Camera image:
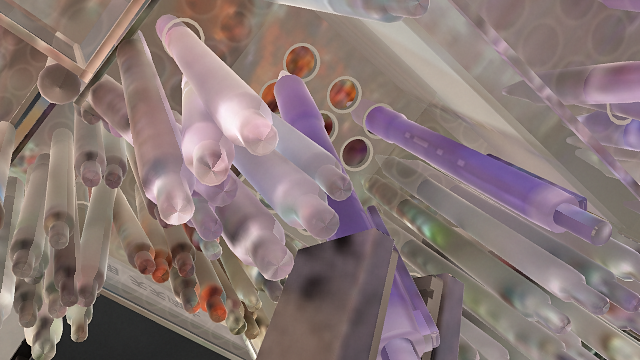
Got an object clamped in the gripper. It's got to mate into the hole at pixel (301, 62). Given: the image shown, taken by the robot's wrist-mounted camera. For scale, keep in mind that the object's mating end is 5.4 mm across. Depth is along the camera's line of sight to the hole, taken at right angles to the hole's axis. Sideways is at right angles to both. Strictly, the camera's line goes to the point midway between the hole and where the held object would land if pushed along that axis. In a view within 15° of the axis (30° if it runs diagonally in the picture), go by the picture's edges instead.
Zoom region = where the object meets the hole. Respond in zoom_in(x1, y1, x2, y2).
zoom_in(220, 10, 340, 130)
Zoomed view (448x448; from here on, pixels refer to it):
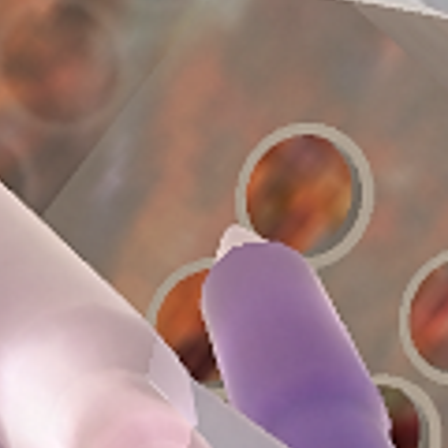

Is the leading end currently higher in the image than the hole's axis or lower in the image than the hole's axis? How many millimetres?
Lower, 5.8 mm

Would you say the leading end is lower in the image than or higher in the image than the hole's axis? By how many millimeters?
Lower, 5.8 mm

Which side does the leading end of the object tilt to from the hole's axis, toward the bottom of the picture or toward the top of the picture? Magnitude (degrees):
Up, 14°

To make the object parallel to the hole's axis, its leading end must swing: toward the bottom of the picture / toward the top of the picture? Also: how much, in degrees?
Down, 14°

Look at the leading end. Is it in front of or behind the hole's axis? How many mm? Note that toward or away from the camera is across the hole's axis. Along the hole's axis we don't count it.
In front, 6.3 mm

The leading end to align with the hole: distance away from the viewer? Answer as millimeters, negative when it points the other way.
6.3

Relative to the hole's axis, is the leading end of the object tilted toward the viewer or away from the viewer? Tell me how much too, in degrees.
Away, 3°

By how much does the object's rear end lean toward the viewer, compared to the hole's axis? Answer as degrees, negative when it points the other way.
3

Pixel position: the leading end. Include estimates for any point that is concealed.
(233, 232)

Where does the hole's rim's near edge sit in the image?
(253, 170)

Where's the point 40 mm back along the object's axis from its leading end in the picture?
(308, 413)

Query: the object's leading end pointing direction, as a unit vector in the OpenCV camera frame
[-0.19, -0.49, 0.85]

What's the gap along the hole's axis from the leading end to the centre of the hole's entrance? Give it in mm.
3.7 mm

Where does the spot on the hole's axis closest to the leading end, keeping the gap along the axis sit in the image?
(318, 203)

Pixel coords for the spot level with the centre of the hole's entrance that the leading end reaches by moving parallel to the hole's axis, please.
(221, 225)
